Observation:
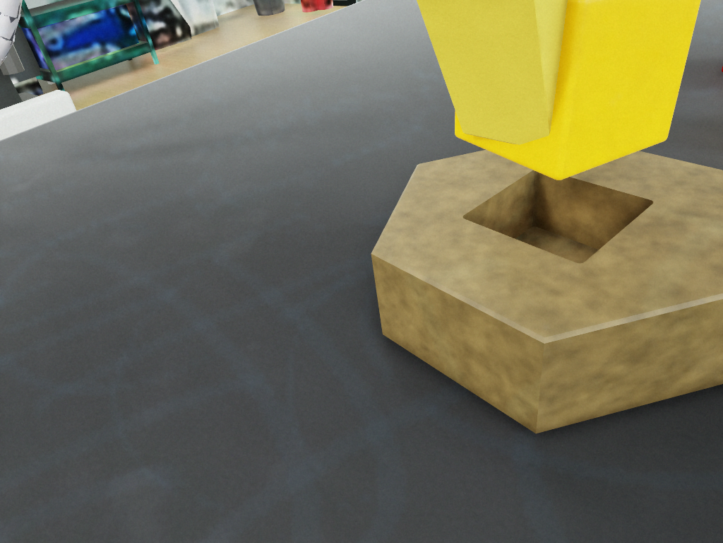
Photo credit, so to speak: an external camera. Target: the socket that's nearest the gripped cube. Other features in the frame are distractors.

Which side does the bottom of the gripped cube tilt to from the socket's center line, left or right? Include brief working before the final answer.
Bottom at (555,139)
20 mm back along its center line: (568,36)
If it were straight, that would be at (564,38)
The difference has a component of 4.3 px right
At about 5.73 px/mm, that's 4.3 / 5.73 = 0.8 mm
Its top leans asin(0.8 / 20) = 2° that way, so its bottom points left
So: Left
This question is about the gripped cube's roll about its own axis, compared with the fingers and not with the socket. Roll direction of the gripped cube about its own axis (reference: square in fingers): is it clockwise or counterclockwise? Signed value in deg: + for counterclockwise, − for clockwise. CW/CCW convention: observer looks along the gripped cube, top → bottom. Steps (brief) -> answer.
Across its bottom, its midline runs from (505,121) to (616,161)
Square in the fingers, that would run from (496,124) to (626,157)
So it's rolled about 11° clockwise
So: -11
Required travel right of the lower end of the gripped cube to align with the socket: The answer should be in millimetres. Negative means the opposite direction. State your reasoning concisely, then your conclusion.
Bottom at (555,139), socket at (556,209)
Gap along the axis ≈ 18.7 mm
Pushed straight in, it lands at (549,217)
Its miss has a component of 6.3 px left
Scale that way ≈ 4.62 px/mm
Offset = 6.3 / 4.62 = 1.4 mm
So: +1.4
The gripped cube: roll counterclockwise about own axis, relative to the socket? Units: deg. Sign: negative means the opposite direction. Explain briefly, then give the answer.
Across its bottom, its midline runs from (505,121) to (616,161)
Matched to the socket, that would run from (495,124) to (626,157)
So it's rolled about 11° clockwise
So: -11
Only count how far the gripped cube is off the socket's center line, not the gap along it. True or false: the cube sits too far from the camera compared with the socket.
False
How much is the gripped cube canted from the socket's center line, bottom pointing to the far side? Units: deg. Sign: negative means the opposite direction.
-3
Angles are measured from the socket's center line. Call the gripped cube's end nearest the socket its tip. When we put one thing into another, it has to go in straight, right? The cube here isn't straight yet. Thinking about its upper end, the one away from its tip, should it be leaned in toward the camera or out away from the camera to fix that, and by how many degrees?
In toward the camera, 3 degrees.
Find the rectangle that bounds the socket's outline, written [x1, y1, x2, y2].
[460, 167, 655, 264]
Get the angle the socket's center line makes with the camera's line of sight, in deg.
60 deg
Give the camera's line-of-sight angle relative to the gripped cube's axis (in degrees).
69 deg
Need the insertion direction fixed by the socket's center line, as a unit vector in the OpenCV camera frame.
[0.13, 0.80, 0.59]
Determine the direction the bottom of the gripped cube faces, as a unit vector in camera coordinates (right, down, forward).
[0.08, 0.83, 0.56]
